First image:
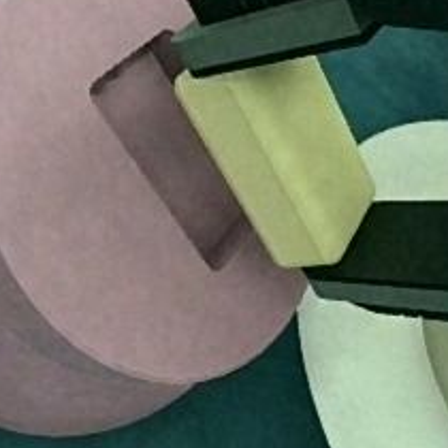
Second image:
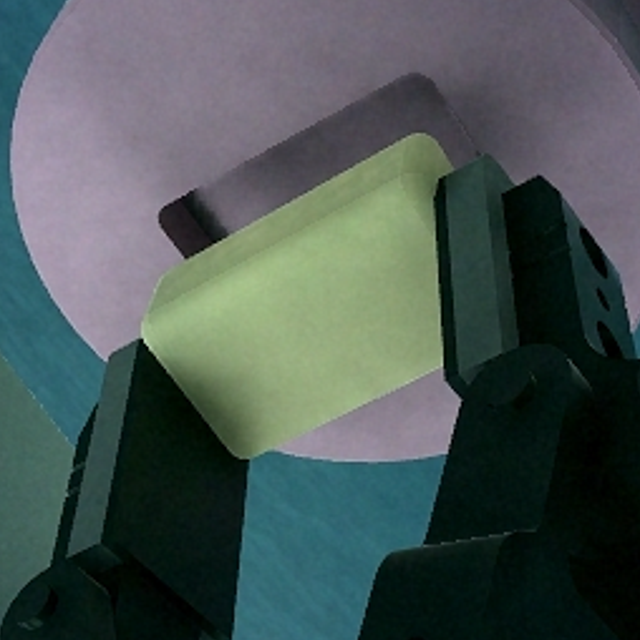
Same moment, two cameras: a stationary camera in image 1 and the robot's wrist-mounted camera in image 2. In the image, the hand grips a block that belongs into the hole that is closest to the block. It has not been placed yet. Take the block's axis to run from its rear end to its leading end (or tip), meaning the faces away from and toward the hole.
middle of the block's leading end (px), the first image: [252, 150]
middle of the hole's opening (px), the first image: [193, 151]
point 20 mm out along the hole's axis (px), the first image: [267, 134]
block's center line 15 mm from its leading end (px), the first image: [318, 137]
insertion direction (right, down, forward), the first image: [-0.79, 0.11, 0.61]
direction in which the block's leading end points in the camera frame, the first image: [-0.83, 0.11, 0.54]
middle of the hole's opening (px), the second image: [333, 218]
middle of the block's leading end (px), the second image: [336, 271]
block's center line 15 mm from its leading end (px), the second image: [322, 333]
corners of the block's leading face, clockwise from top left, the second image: [152, 274], [426, 121], [527, 267], [257, 402]
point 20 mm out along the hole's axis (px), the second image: [314, 303]
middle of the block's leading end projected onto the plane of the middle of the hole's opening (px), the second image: [349, 210]
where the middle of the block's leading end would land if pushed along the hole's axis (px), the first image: [199, 162]

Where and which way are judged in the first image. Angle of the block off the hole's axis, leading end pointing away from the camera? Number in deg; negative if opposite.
-4

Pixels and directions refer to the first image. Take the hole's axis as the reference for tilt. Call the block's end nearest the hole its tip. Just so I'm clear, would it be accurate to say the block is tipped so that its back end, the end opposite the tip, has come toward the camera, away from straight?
No

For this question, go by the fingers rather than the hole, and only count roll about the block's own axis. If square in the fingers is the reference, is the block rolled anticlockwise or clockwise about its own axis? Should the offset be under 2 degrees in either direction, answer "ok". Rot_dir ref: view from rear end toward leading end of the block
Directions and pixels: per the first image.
ok

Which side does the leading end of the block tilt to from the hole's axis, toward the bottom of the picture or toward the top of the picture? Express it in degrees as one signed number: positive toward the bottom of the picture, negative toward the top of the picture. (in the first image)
-1

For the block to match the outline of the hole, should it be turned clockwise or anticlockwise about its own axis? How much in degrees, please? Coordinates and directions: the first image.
0 degrees

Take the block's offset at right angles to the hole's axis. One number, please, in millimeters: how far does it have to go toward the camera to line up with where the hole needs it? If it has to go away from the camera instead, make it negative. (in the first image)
+1 mm

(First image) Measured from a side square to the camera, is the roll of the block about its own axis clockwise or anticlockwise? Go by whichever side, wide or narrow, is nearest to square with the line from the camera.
anticlockwise
